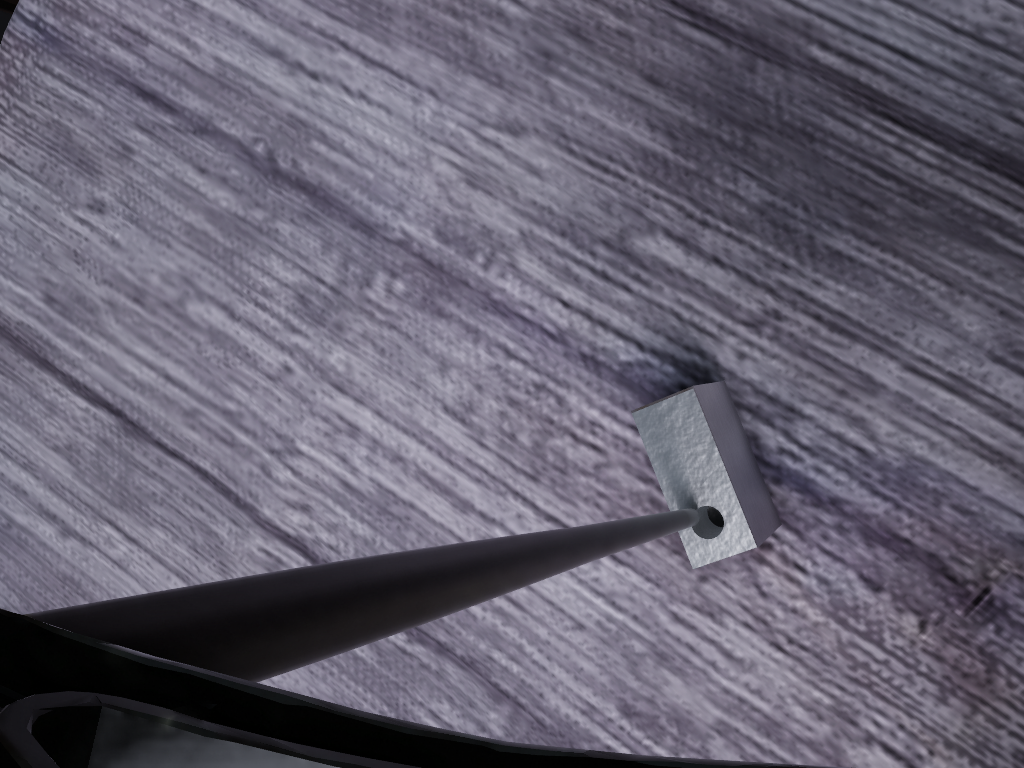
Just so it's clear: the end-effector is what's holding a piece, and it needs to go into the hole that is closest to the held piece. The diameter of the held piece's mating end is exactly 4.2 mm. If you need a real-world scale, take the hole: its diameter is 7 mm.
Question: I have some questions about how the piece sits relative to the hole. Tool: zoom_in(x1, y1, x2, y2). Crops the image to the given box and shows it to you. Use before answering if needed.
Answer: zoom_in(630, 480, 730, 580)
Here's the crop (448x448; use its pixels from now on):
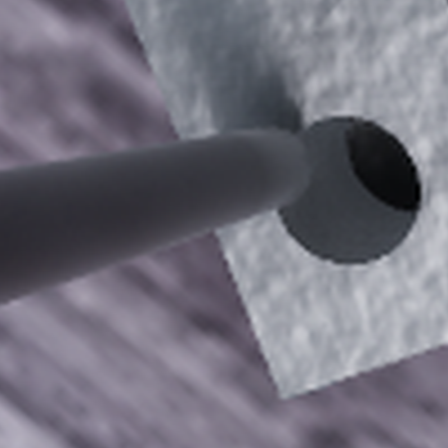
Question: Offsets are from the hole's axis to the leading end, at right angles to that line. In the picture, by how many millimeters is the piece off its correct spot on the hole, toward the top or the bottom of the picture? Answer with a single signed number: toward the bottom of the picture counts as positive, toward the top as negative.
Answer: -1.1 mm
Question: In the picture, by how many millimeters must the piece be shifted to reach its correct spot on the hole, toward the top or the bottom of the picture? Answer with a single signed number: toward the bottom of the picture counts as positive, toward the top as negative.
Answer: +1.1 mm
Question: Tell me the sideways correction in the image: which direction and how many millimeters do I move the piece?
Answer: Right, 3.2 mm
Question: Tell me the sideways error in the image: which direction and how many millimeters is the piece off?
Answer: Left, 3.2 mm
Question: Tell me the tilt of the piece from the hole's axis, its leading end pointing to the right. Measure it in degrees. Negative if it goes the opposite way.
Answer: 0
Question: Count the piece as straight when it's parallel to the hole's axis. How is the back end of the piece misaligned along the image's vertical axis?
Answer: Tilted up
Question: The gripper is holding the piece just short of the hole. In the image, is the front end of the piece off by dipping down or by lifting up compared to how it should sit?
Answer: down
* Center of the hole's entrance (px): [346, 190]
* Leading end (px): [276, 166]
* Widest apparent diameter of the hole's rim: 152 px
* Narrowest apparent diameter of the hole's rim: 144 px
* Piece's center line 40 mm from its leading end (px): [47, 224]
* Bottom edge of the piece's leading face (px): [275, 206]
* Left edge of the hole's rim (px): [272, 186]
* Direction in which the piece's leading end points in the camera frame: [0.37, 0.05, 0.93]
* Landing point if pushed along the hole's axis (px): [280, 163]
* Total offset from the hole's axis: 3.4 mm
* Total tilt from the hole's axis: 5°
